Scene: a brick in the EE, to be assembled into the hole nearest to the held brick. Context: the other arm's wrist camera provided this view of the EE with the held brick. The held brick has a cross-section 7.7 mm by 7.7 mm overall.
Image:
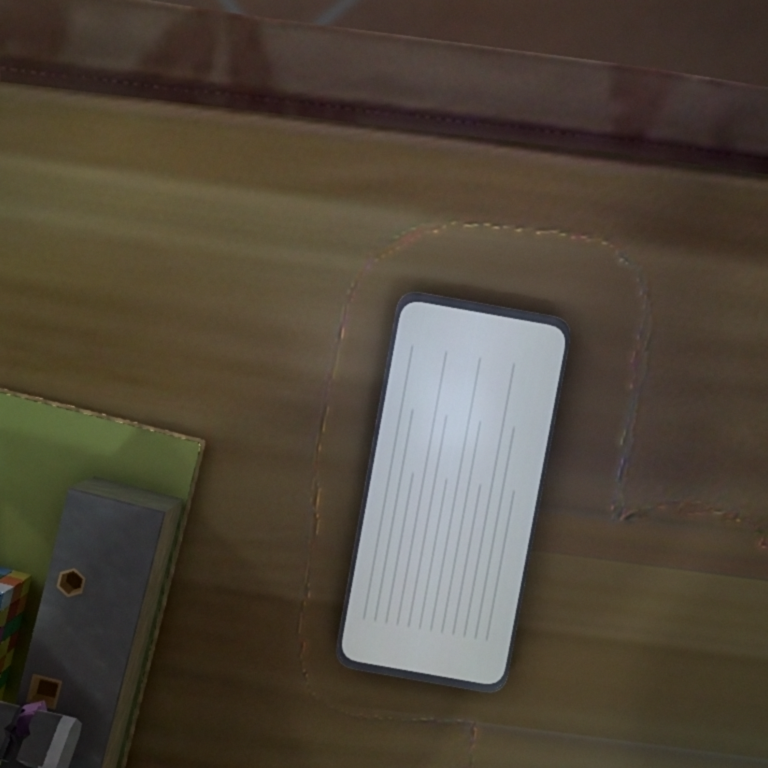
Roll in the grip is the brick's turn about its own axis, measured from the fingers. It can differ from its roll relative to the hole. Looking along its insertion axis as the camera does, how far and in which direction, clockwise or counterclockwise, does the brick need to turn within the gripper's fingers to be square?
It needs to turn 28° clockwise in the fingers.
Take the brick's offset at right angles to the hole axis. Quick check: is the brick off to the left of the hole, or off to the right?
It's off to the right.
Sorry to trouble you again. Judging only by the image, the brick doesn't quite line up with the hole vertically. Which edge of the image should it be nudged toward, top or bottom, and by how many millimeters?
Top, 2.5 mm
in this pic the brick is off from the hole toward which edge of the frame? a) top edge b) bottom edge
b
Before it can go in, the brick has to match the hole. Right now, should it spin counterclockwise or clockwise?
clockwise
